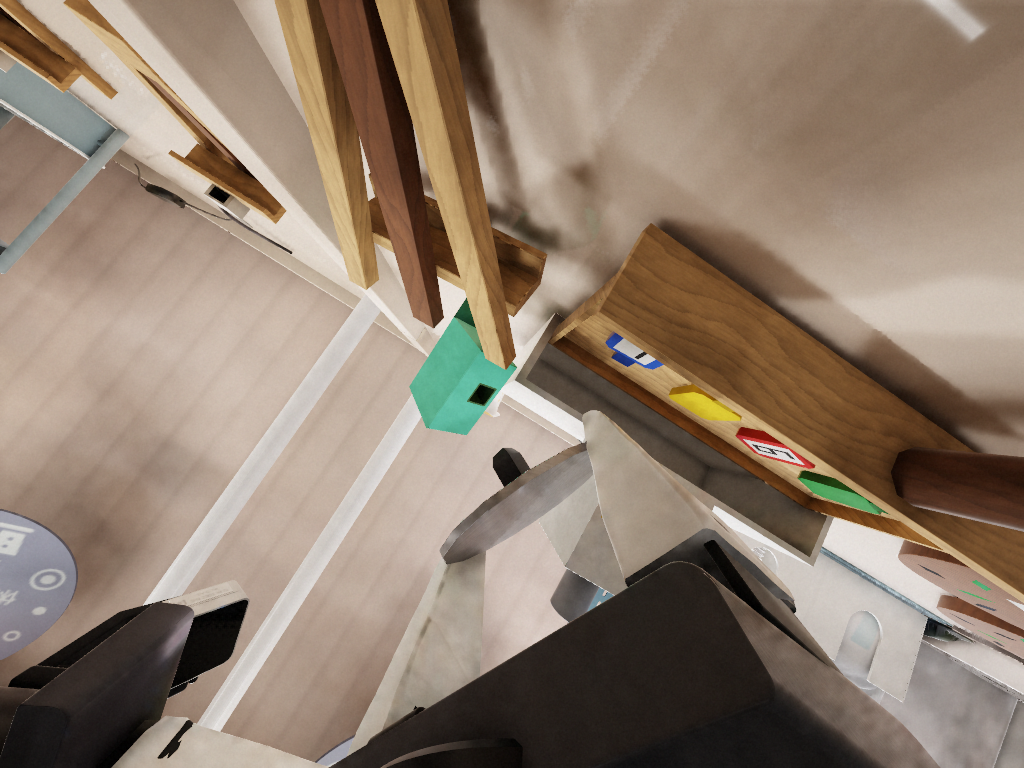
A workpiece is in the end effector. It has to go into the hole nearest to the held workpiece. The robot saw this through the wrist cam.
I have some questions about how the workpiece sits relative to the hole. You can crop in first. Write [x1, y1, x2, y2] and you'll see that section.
[400, 360, 570, 530]
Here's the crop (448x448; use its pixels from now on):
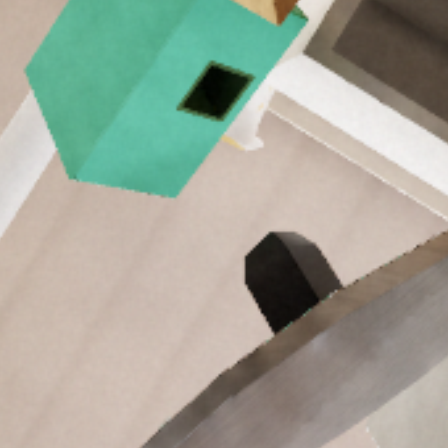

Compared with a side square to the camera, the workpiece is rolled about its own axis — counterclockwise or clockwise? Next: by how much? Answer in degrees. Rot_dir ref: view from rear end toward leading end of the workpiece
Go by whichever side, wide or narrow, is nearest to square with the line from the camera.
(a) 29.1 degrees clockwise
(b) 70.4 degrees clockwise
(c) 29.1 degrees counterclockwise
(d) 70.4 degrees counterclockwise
c

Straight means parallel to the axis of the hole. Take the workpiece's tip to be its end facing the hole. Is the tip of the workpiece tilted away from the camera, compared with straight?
No

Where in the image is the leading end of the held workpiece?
(268, 243)

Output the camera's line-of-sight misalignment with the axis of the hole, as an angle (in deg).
47.0 degrees

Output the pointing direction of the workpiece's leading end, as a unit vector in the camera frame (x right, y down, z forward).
[-0.51, -0.70, 0.50]

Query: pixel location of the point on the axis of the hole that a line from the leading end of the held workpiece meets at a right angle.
(302, 221)

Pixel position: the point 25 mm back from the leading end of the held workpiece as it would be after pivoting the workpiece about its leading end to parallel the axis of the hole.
(346, 369)

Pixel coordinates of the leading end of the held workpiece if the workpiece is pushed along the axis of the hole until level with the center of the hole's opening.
(187, 110)

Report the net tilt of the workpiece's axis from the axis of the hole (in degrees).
11.8 degrees
